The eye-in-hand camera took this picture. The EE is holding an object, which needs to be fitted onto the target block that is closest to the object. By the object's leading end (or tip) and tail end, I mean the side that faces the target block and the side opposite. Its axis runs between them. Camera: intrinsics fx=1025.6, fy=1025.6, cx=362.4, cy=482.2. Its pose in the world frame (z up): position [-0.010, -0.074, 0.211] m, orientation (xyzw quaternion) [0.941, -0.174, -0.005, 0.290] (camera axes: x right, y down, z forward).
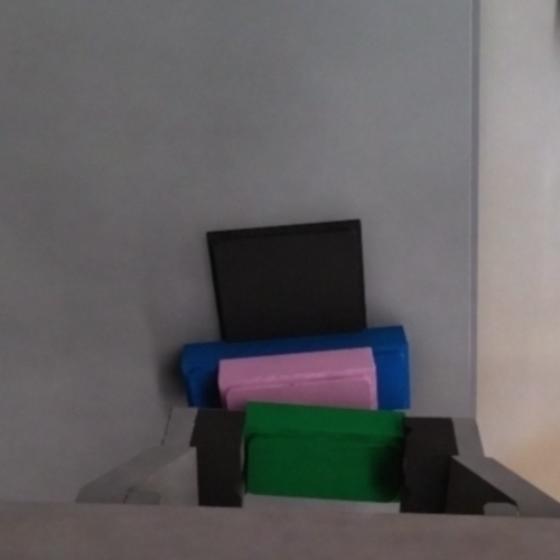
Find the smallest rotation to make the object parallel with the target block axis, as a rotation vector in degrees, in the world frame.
[0, 5, 0]
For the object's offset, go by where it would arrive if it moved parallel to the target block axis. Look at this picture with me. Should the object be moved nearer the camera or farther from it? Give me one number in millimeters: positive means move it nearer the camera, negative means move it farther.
+4.2 mm
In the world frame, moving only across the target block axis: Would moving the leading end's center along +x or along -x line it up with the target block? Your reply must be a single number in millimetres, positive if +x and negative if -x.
-2.9
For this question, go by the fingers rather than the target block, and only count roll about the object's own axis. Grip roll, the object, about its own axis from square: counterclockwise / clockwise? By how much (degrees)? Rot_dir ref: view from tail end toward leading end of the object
2° clockwise
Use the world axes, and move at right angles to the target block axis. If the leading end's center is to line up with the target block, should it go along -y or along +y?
+y
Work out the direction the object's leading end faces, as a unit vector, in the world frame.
[0.08, 0.01, -1.00]
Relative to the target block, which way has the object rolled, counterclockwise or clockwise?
Clockwise
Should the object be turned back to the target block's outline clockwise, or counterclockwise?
counterclockwise
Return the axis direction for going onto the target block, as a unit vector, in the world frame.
[0.00, 0.00, -1.00]
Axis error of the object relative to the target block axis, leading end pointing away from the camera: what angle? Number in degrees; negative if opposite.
-2
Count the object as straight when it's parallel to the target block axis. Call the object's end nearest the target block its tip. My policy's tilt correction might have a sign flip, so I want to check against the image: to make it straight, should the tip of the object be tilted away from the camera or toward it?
The tip should be tilted away from the camera.
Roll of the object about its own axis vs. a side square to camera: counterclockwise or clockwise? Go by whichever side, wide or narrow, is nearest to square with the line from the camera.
Clockwise
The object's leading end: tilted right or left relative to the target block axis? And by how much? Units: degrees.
5° right
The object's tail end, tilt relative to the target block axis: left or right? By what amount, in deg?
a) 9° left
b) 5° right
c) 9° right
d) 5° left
d
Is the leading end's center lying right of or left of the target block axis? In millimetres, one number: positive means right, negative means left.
4.2
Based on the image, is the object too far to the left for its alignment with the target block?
No
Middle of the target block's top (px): x=300, y=413
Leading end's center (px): x=324, y=439
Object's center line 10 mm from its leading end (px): x=323, y=467
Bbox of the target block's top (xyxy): [224, 376, 374, 449]
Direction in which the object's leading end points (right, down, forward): [-0.01, -0.58, 0.82]
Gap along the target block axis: 4.3 mm
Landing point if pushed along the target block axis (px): x=322, y=429
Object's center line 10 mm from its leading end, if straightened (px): x=327, y=465
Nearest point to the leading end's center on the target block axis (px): x=301, y=423
